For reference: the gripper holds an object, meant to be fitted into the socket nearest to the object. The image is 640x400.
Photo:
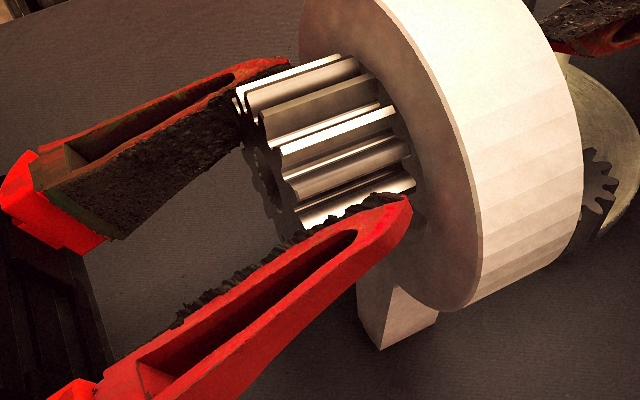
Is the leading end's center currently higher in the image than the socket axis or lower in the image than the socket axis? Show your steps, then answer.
Leading end at (367, 141), socket at (371, 154)
Gap along the axis ≈ 0.8 mm
Pushed straight in, it lands at (370, 140)
Its miss has a component of 13.1 px toward the top of the picture
Scale that way ≈ 4.24 px/mm
Offset = 13.1 / 4.24 = 3.1 mm
So: Higher

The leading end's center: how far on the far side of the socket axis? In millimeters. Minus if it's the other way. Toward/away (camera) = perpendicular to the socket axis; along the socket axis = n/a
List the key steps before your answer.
Leading end at (367, 141), socket at (371, 154)
Gap along the axis ≈ 0.8 mm
Pushed straight in, it lands at (370, 140)
Its miss has a component of 3.6 px nearer to the camera
Scale that way ≈ 1.53 px/mm
Offset = 3.6 / 1.53 = 2.4 mm
So: -2.4
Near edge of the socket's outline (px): (412, 138)
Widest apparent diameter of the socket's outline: 200 px
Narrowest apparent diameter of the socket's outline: 73 px
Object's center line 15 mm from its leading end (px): (309, 164)
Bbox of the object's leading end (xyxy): [326, 53, 417, 224]
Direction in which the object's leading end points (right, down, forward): [0.89, -0.37, 0.26]
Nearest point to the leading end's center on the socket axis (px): (368, 155)
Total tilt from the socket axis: 1°
